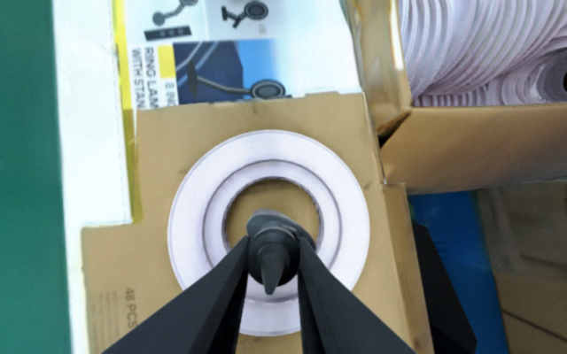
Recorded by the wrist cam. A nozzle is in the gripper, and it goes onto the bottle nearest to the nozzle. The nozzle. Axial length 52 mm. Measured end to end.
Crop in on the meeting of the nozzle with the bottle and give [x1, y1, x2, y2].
[200, 170, 330, 300]
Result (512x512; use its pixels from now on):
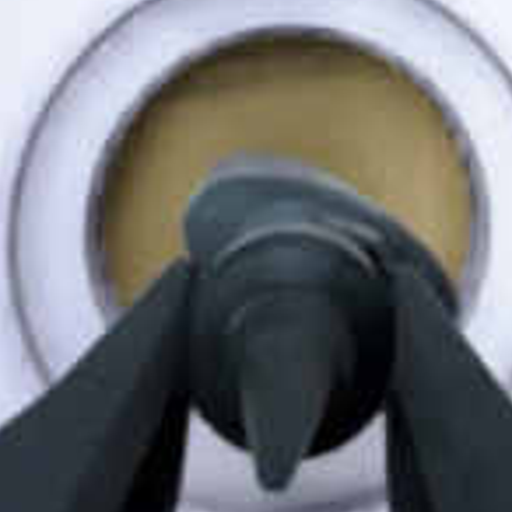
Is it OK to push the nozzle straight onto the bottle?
Not yet. Swing the nozzle's rear end 5 degrees right and 3 degrees toward the bottom of the picture, pivoting on its leading end. Shift the nozzle 0.7 cm right and 0.1 cm toward the top of the picture. Then push it straight on.
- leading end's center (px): (292, 319)
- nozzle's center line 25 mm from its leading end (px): (286, 369)
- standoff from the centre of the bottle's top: 0.3 cm
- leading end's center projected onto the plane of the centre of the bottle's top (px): (291, 312)
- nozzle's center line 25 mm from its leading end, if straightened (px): (308, 382)
